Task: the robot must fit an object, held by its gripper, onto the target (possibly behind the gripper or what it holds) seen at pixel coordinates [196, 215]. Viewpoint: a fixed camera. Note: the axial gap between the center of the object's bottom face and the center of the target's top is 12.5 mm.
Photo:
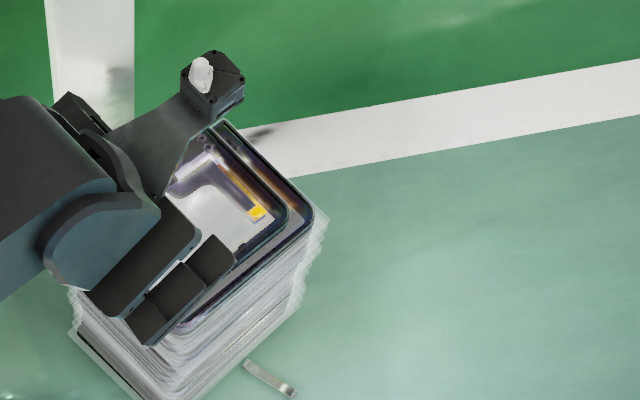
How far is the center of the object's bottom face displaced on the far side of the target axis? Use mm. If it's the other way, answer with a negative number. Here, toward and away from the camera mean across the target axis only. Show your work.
Leading end at [172, 226], target at [196, 215]
Gap along the axis ≈ 12.5 mm
Pushed straight on, it lands at [171, 235]
Its miss has a component of 22.8 px to the near side
Scale that way ≈ 1.45 px/mm
Offset = 22.8 / 1.45 = 15.7 mm
=> -15.7

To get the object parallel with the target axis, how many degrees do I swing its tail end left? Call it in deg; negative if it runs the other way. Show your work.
Leading end at [172, 226]
10 mm back along its center line: [173, 218]
If it were straight, that would be at [172, 218]
The difference has a component of 0.3 px right
At about 1.68 px/mm, that's 0.3 / 1.68 = 0.2 mm
Its tail end leans asin(0.2 / 10) = 1° that way, so its leading end points left
=> +1
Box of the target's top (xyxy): [82, 121, 313, 325]
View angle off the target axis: 27°
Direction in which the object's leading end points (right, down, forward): [-0.15, 0.47, 0.87]
